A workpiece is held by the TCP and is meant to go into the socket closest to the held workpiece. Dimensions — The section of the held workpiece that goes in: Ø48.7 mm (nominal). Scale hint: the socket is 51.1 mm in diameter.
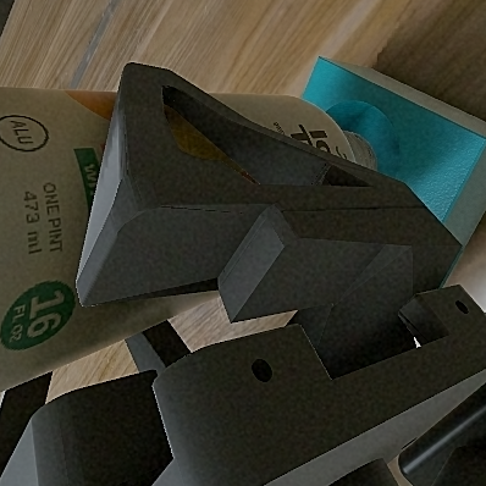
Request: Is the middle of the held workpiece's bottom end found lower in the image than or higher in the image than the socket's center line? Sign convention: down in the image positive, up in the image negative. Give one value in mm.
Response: +6
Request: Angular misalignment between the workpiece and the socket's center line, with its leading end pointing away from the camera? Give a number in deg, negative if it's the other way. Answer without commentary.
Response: +1
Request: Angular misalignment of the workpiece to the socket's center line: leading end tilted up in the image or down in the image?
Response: Up
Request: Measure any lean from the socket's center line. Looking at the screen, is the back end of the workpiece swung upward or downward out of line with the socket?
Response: downward
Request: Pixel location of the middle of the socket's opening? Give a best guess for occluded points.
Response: (351, 152)
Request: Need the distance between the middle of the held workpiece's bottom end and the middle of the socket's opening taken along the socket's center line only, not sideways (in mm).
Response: 2 mm
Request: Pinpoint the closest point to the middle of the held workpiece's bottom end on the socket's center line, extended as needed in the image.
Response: (349, 152)
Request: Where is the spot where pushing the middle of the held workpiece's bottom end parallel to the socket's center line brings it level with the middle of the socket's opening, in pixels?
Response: (348, 164)
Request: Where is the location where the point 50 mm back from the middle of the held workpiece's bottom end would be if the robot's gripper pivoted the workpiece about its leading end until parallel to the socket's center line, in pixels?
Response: (281, 168)
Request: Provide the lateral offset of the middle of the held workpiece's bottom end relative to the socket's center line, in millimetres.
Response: 6 mm
